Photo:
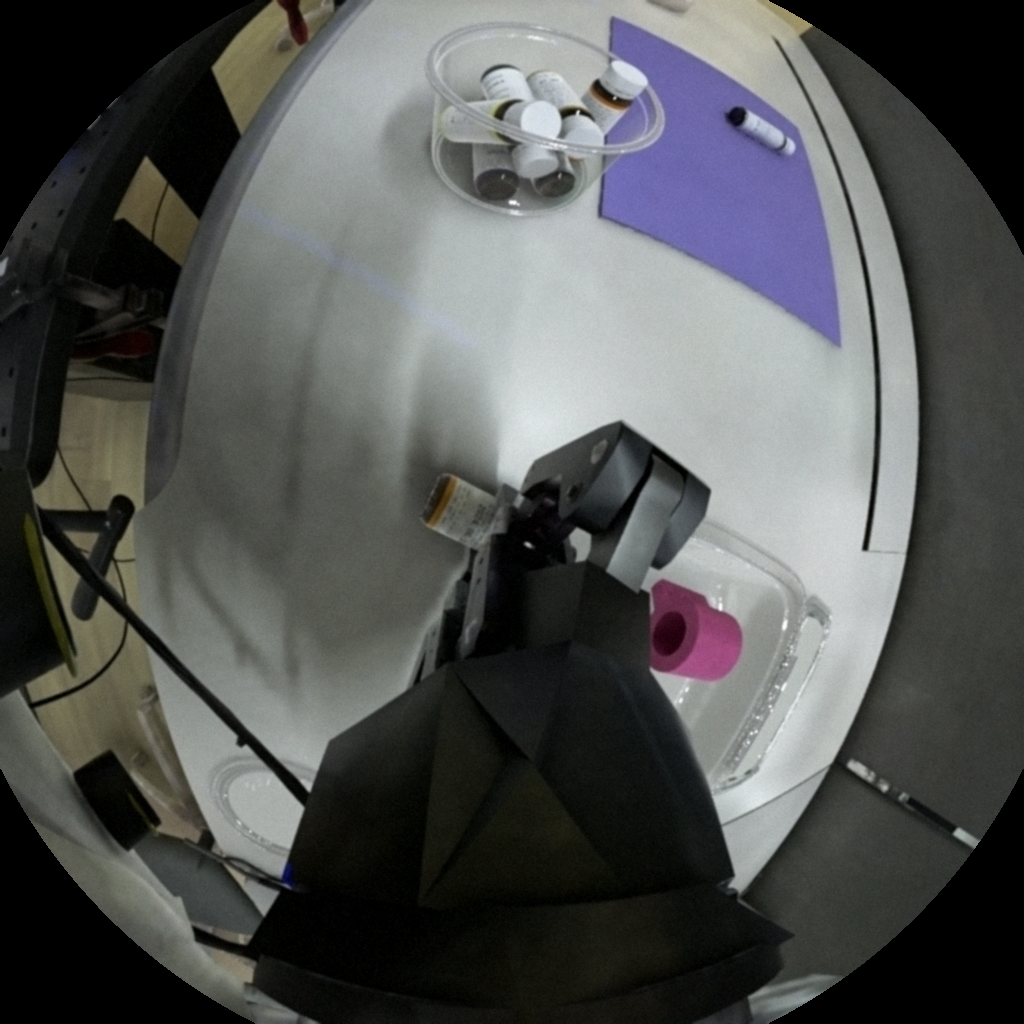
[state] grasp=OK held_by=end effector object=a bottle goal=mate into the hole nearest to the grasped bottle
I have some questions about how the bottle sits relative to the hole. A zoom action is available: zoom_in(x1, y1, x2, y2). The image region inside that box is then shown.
zoom_in(360, 380, 810, 830)
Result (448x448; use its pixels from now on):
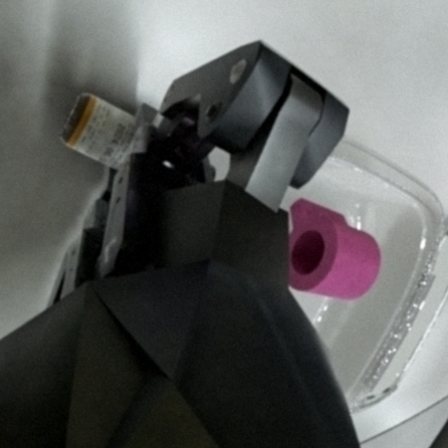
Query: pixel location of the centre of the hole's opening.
[307, 252]
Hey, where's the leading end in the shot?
[204, 182]
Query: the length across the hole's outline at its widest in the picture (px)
46 px
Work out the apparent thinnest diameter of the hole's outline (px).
31 px
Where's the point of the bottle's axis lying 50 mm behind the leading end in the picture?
[110, 135]
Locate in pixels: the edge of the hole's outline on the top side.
[315, 230]
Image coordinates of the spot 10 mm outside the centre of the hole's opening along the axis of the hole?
[294, 248]
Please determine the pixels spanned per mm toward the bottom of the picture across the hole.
1.9
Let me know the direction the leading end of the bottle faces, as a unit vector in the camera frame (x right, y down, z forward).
[0.85, 0.44, 0.27]
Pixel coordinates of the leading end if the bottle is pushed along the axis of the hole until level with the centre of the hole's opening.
[307, 220]
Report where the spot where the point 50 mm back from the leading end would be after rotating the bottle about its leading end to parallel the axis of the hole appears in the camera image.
[106, 144]
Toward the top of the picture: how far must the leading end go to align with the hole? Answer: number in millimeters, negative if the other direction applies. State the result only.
-16
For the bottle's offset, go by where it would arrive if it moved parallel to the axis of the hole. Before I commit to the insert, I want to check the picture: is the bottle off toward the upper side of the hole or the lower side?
It's off toward the upper side in the picture.
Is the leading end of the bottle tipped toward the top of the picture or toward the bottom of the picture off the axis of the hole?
down
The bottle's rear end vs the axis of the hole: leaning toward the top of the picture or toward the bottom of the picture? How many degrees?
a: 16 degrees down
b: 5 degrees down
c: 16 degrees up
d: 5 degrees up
d
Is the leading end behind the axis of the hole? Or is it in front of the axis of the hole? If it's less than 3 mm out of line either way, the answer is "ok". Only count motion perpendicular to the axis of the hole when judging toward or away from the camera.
behind
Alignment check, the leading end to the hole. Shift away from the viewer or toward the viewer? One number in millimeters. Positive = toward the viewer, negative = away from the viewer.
9
